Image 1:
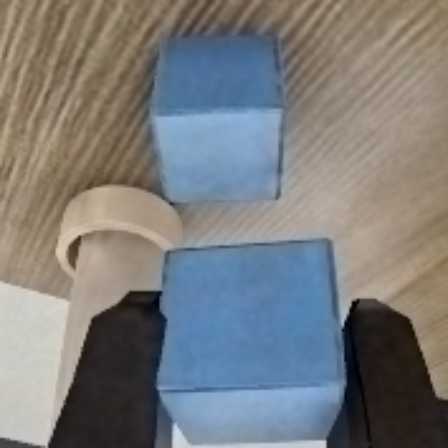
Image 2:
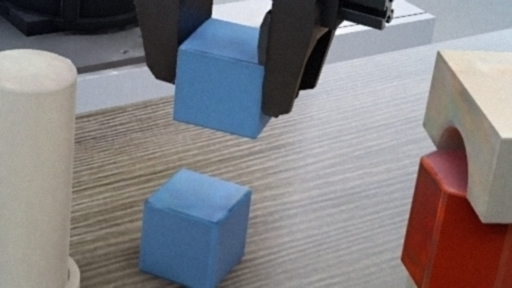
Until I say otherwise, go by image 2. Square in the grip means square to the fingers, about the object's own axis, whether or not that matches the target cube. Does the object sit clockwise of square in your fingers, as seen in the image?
No
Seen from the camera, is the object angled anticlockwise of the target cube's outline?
Yes
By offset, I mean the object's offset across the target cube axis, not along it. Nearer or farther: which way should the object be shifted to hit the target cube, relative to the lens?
Farther
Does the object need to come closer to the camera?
No.
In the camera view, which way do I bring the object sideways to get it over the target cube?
To the left
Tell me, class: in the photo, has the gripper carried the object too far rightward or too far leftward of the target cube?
It has carried it too far rightward.
